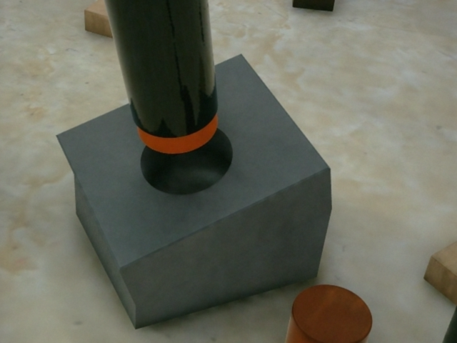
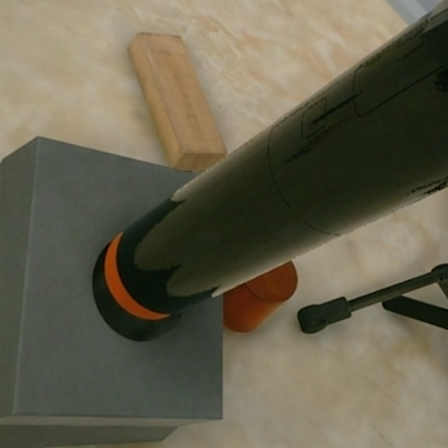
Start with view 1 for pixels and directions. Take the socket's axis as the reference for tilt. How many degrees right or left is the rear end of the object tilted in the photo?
4° right.
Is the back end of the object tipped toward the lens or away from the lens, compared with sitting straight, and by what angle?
Away from the lens, 4°
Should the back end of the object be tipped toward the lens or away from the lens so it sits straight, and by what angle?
Toward the lens, 4°
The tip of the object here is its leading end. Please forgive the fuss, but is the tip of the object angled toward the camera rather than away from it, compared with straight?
Yes
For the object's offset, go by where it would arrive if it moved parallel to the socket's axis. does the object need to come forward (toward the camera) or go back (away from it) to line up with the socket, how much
forward, 6 mm
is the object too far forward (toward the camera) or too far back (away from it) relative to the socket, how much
too far back, 6 mm
